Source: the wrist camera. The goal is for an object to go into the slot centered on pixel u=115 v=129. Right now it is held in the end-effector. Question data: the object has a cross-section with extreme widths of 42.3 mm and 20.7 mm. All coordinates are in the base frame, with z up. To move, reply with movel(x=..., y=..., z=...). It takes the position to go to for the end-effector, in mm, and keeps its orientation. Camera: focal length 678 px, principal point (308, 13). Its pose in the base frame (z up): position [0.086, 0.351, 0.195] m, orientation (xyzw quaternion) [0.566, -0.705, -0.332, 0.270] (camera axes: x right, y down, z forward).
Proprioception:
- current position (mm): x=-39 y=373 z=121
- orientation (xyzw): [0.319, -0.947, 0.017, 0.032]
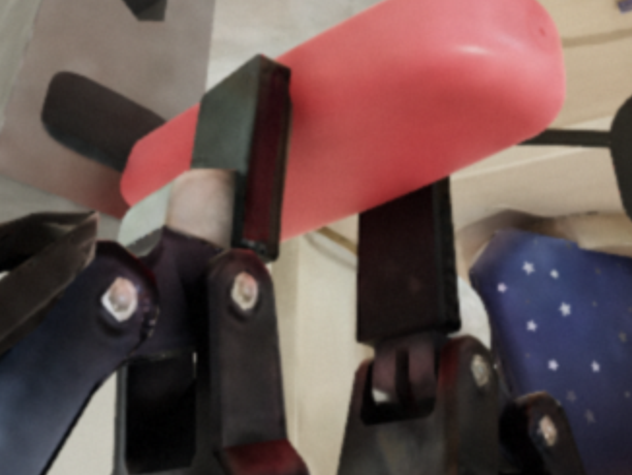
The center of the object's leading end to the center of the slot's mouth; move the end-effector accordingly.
movel(x=-26, y=393, z=106)
